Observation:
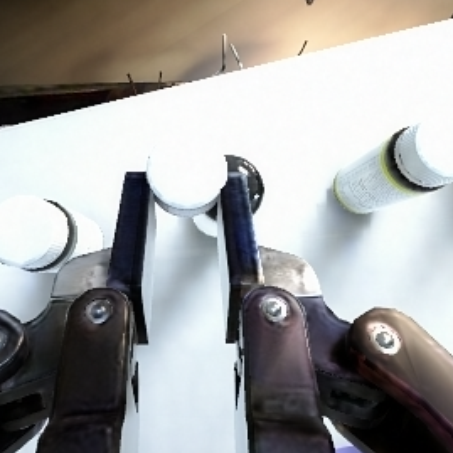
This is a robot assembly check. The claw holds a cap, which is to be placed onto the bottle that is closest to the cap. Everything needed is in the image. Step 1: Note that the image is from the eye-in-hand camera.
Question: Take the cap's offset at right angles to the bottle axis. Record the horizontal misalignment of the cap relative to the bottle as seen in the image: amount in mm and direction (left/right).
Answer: 14.5 mm left
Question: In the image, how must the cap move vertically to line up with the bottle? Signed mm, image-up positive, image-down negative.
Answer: +1.7 mm
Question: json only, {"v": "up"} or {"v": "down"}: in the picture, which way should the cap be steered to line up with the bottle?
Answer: {"v": "up"}
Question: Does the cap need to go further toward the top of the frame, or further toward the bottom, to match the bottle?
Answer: Further toward the top
